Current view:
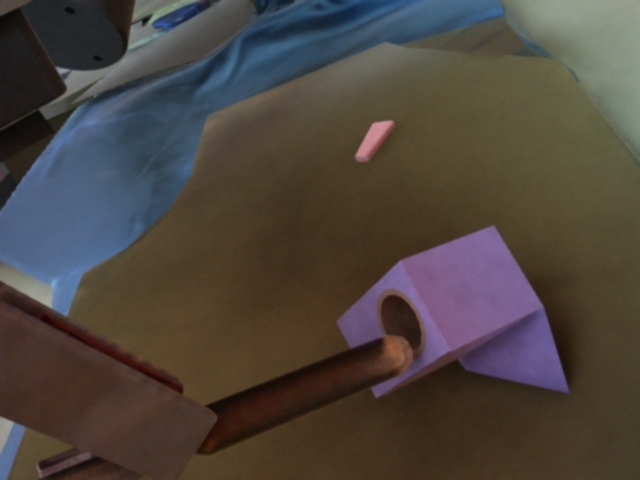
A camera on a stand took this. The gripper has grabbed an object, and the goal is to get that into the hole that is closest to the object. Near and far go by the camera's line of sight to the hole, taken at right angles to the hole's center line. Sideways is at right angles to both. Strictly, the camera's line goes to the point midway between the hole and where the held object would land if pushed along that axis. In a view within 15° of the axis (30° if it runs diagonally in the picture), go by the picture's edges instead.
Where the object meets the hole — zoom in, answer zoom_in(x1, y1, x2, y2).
zoom_in(250, 210, 500, 460)
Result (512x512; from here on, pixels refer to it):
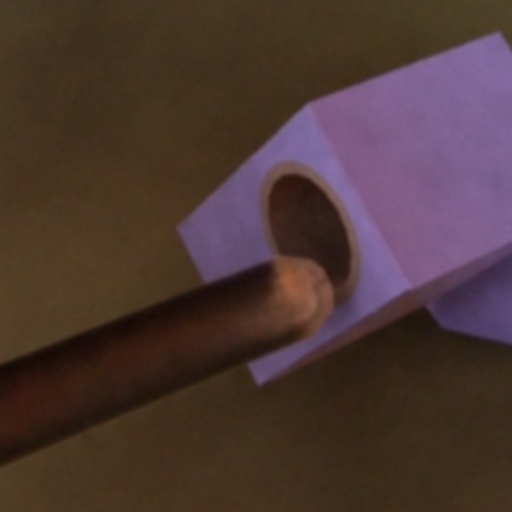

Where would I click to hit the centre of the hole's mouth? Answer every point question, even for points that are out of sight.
(308, 233)

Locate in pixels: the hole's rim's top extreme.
(281, 175)

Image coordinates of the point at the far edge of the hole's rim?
(277, 248)

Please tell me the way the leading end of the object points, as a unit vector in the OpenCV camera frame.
[0.86, -0.26, 0.44]

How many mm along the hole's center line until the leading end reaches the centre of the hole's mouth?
3.3 mm

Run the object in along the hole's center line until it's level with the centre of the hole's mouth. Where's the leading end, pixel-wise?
(335, 278)

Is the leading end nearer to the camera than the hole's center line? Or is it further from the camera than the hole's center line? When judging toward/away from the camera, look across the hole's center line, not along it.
Nearer

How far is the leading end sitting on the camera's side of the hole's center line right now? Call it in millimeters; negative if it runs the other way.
1.4

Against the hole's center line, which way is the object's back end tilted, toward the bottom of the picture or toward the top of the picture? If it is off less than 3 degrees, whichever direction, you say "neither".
neither

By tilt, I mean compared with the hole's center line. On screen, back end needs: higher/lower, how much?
Lower, 2.1°

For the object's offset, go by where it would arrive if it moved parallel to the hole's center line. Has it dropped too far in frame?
Yes

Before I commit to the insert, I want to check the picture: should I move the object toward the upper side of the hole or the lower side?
Move it toward the upper side in the picture.

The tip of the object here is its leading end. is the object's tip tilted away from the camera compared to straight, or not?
no

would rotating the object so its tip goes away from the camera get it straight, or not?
yes
